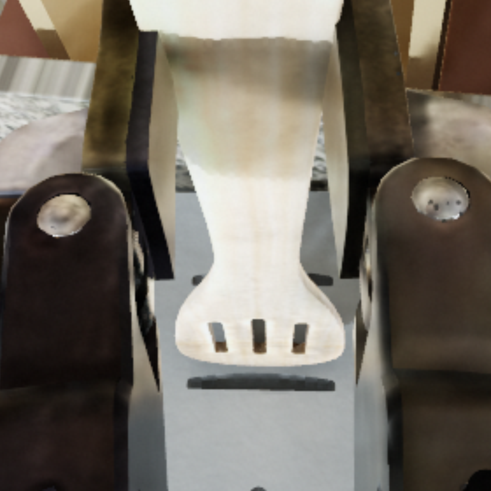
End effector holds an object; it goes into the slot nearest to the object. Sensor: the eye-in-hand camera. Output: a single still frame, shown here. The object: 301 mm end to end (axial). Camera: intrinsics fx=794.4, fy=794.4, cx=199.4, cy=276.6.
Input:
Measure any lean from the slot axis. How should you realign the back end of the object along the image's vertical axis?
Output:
Tilt it up
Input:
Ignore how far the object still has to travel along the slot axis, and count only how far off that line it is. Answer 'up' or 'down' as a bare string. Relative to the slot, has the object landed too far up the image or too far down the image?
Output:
up
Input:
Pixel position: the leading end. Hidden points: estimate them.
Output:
[260, 361]
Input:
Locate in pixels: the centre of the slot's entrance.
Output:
[260, 381]
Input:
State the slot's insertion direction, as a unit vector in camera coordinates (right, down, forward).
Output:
[0.10, 0.37, 0.92]
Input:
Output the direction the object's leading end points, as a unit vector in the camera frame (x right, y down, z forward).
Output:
[0.08, 0.29, 0.95]
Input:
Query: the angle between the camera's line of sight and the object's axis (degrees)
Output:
11 degrees
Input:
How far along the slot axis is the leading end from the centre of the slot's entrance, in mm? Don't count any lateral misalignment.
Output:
Can't tell exactly when looking along the axis: probably 0 to 19 mm. A look from the side would help.
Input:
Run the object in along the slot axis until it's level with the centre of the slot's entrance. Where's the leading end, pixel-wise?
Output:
[260, 362]
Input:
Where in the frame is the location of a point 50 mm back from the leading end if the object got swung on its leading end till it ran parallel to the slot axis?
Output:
[255, 320]
